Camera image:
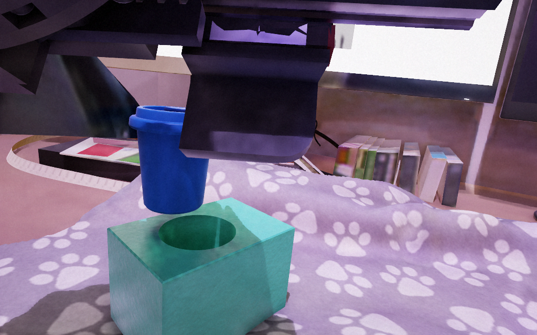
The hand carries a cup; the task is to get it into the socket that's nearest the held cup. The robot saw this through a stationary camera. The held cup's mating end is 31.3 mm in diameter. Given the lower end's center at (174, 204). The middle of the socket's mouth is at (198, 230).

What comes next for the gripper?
Move the cup 11.2 mm right and 12.3 mm closer to the camera. Then guide it straight in.
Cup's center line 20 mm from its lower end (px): (175, 163)
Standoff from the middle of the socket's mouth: 7.9 mm
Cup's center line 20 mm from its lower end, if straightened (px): (174, 163)
